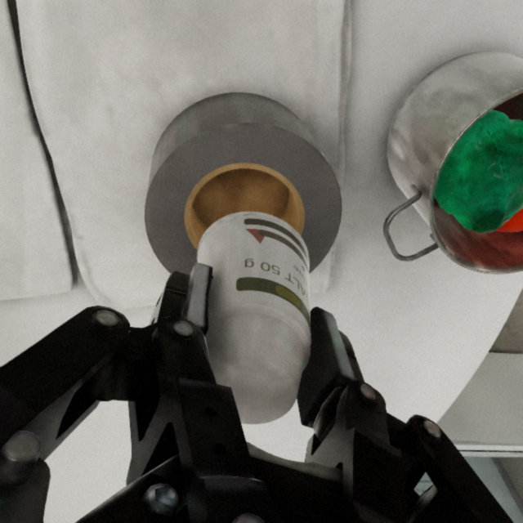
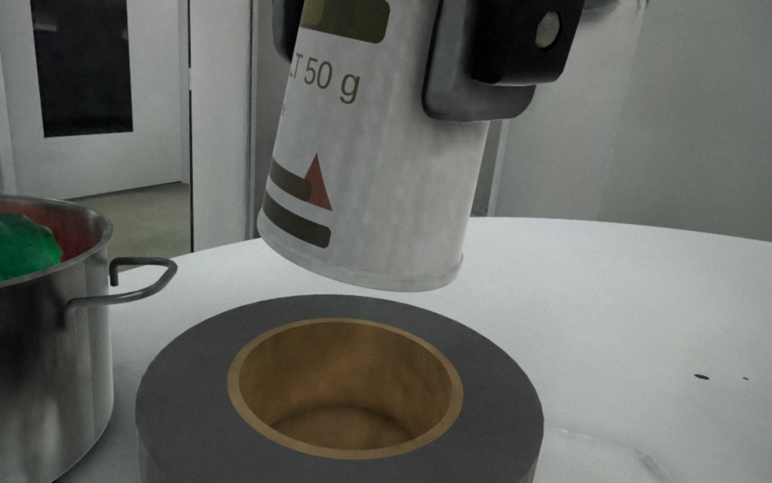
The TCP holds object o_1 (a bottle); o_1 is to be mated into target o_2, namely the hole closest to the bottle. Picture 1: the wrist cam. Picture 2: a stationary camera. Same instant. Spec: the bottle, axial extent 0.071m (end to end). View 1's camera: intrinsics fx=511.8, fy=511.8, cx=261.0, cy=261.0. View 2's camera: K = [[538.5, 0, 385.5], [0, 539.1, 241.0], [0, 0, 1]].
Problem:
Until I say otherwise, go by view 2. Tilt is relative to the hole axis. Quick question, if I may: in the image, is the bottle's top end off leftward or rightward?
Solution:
It is off 8° rightward.
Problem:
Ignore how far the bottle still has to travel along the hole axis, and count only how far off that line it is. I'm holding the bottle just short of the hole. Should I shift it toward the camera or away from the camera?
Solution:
I should shift it toward the camera.
